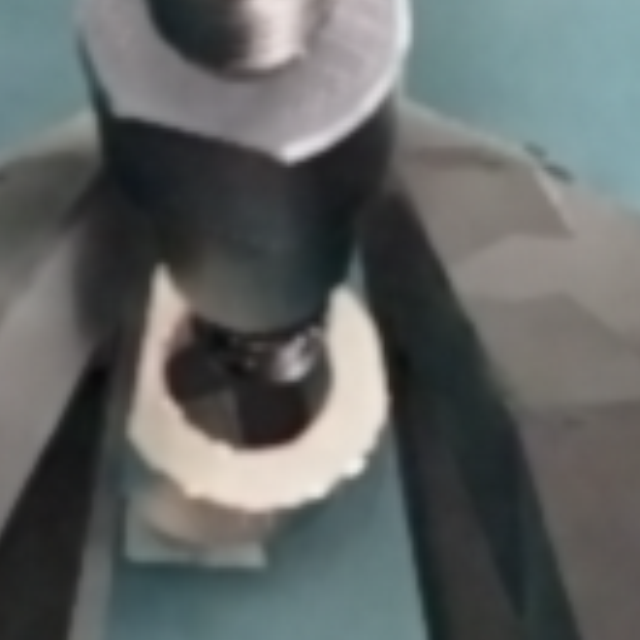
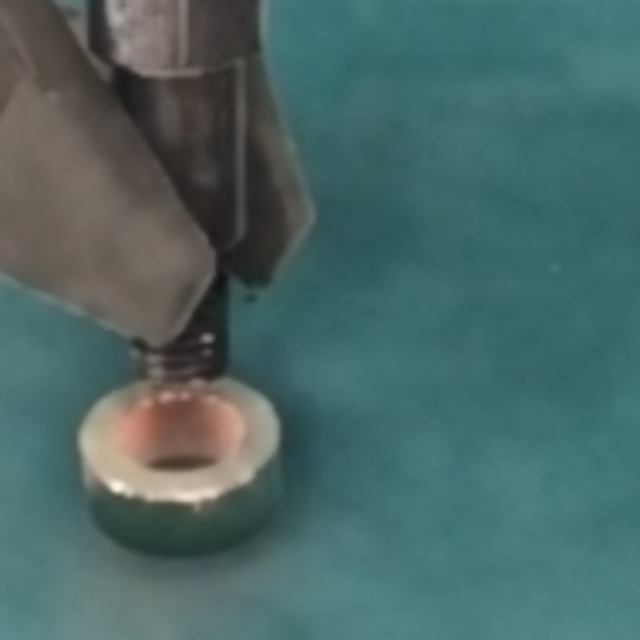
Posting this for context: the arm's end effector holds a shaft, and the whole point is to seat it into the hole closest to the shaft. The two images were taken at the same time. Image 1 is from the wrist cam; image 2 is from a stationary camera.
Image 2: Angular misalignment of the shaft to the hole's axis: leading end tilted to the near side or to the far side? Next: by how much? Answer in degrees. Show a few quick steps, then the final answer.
If it were straight, the shaft would be seen about 53° from end-on
It's seen about 67° from end-on
Its back end leans 67 - 53 = 14° to the far side, so its leading end points to the near side
Final answer: near side, 14 degrees
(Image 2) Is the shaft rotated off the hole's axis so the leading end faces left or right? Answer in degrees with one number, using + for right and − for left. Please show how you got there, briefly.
Leading end at (178, 377)
30 mm back along its center line: (175, 136)
If it were straight, that would be at (163, 163)
The difference has a component of 13.9 px right
At about 8.85 px/mm, that's 13.9 / 8.85 = 1.6 mm
Its back end leans asin(1.6 / 30) = 3° that way, so its leading end points left
Final answer: -3
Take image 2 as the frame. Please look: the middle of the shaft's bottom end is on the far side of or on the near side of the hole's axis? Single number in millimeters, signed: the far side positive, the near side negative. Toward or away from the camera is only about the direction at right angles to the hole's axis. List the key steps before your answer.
Image 2: leading end at (178, 377), hole at (179, 432)
Image 1: leading end at (264, 325), hole at (248, 369)
Let g be the gap along the axis, d the offset away from image 2's camera, and s the offset to the right in image 2
s ≈ 0.3 mm
In image 2 it looks 6.7 mm out along the axis: 0.78 g + 0.63 d = 6.7
In image 1 it looks 3.9 mm out along the axis: 0.46 g - 0.78 d + 0.42 s = 3.9
Solving: g = 8.5 mm, d = 0.2 mm
Final answer: +0.2
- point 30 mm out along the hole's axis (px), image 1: (325, 201)
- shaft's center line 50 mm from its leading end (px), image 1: (245, 52)
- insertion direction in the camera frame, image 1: [-0.26, 0.50, 0.83]
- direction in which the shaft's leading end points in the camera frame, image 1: [-0.05, 0.41, 0.91]
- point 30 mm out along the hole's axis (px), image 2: (164, 228)
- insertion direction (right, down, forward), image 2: [0.07, 0.73, 0.68]
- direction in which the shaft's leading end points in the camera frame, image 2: [0.02, 0.87, 0.48]
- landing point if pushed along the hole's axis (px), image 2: (182, 431)
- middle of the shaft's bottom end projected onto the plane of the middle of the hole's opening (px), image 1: (244, 367)
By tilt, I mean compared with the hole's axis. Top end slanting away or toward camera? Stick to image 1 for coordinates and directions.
toward
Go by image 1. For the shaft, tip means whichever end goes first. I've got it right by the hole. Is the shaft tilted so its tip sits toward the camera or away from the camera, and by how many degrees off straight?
Tip away from the camera, 11°
